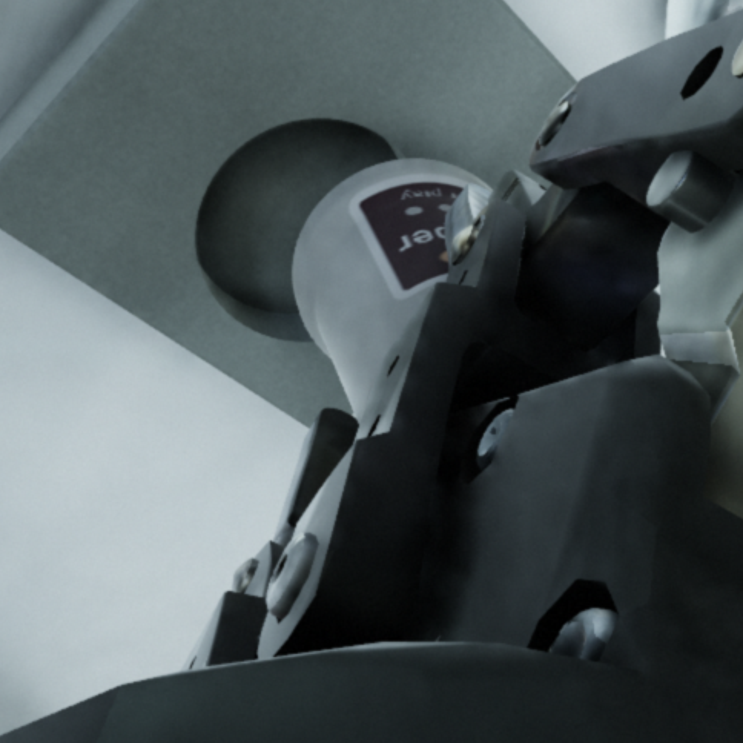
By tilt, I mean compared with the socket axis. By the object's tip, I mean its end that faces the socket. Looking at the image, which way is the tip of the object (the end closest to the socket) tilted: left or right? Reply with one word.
right
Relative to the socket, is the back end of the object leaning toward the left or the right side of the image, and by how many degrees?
Toward the left side, 6 degrees
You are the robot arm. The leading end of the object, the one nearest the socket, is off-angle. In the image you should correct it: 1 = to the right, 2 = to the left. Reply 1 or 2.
2
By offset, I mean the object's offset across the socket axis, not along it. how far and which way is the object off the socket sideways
16 mm right
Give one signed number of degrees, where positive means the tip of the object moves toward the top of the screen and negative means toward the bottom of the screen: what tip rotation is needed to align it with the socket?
-3
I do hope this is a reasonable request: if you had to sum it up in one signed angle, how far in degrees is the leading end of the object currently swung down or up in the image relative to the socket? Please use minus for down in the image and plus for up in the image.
+3°
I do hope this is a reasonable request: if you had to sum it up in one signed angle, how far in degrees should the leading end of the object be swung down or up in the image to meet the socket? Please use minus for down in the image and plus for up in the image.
-3°
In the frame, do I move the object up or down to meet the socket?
up
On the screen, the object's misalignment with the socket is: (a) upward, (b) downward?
(b) downward
